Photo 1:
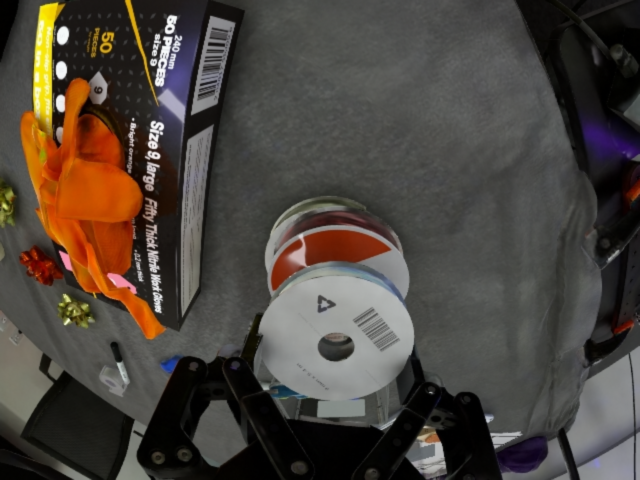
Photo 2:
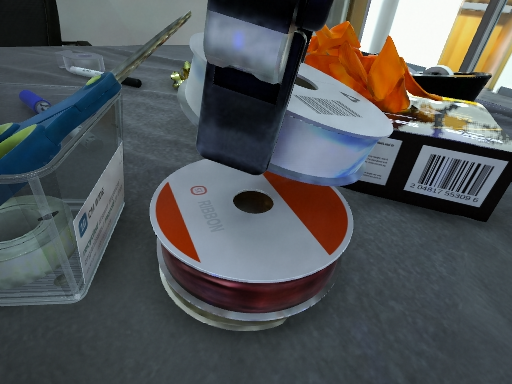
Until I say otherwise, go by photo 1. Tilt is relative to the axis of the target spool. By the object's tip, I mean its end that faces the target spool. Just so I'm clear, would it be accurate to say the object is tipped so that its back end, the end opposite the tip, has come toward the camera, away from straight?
Yes

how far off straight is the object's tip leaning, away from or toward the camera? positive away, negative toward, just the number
+16°

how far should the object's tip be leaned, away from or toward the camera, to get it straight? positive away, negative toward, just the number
-16°

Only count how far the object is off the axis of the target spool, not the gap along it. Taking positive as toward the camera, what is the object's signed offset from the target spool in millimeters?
+6 mm

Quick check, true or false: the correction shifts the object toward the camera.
False
